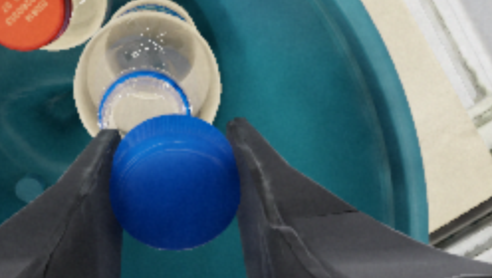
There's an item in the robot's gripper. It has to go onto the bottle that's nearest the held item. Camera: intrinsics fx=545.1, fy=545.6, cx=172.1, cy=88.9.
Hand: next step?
Tilt the item's tail end 8° toward the viewer, pivoting on its leading end. Move the item 0.9 cm to the left. Then push it straight on.
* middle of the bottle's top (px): (143, 126)
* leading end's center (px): (174, 170)
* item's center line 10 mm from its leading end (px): (175, 191)
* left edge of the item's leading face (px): (112, 170)
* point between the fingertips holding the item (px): (171, 117)
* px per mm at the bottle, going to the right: 3.2
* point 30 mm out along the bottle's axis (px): (140, 158)
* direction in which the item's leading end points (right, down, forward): [-0.02, -0.34, 0.94]
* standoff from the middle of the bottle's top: 3.6 cm
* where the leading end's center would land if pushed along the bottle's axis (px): (171, 130)
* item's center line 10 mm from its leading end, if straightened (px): (175, 186)
